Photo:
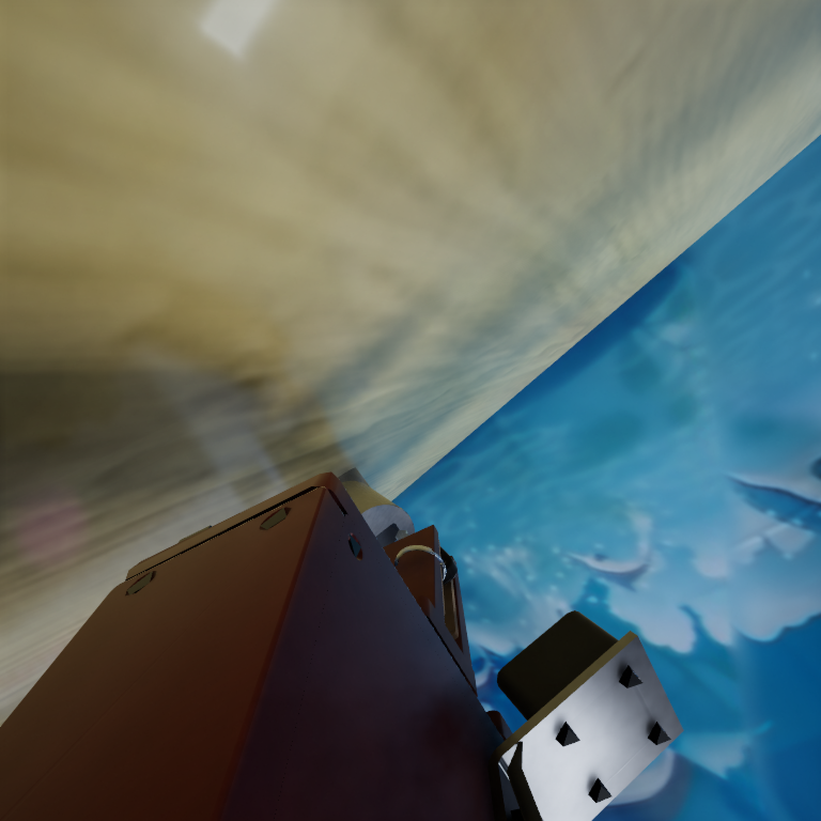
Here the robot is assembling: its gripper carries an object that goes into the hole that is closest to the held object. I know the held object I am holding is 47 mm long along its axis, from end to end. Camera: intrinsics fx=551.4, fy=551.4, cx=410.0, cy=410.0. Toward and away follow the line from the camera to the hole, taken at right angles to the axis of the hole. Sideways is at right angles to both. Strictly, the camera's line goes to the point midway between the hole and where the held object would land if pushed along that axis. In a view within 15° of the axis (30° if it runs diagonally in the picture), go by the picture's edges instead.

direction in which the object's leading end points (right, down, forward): [-0.25, -0.19, 0.95]
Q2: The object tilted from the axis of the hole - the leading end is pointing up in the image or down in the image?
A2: up
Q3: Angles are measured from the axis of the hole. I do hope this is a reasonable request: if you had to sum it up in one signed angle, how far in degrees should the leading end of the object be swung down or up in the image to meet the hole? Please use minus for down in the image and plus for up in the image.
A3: -10°
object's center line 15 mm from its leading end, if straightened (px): (417, 545)
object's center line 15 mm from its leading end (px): (409, 548)
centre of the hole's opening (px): (381, 542)
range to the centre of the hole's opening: 22.2 cm
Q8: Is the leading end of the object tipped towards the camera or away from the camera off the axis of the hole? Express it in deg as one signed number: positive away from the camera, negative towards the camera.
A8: 7
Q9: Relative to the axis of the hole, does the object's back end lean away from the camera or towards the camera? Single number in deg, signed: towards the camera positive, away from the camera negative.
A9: 7
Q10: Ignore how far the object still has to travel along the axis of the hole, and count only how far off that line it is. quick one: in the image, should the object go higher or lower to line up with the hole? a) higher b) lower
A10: b
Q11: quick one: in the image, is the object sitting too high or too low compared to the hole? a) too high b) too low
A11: a
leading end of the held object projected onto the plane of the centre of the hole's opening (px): (396, 529)
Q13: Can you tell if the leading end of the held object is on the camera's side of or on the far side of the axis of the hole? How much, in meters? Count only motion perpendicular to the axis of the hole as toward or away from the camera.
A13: far side, 0.0023 m
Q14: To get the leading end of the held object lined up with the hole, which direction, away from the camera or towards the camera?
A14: towards
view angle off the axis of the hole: 32°
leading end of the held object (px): (399, 531)
